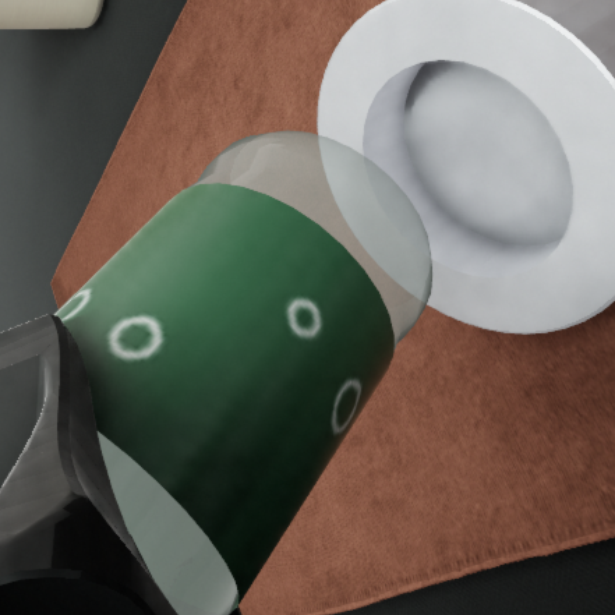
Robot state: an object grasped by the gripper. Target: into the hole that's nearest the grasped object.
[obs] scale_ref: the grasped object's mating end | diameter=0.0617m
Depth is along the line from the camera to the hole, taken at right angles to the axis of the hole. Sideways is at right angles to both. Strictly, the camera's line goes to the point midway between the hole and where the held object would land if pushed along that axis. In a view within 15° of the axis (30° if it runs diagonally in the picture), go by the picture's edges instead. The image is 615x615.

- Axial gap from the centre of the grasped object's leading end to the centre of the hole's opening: 41.6 mm
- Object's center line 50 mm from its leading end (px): (209, 367)
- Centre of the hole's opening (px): (456, 173)
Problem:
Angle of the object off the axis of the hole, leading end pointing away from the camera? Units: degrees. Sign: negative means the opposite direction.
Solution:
+1.5
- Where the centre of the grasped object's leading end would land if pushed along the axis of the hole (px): (422, 161)
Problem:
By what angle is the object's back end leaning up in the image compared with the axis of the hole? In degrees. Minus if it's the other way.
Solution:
-13.8
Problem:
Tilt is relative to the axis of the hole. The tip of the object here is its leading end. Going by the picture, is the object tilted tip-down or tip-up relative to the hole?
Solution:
tip-up
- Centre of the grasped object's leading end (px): (323, 226)
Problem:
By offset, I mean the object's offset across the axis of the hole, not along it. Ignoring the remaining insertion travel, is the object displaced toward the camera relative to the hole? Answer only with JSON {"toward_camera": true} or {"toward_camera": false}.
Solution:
{"toward_camera": false}
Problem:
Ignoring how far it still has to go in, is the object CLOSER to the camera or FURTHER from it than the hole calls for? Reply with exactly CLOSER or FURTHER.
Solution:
FURTHER
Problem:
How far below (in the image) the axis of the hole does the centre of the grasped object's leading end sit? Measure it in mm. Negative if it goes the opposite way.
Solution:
-8.0
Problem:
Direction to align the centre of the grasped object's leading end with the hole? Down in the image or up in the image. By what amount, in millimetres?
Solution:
Down, 8.0 mm
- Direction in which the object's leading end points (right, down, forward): [0.58, -0.61, 0.53]
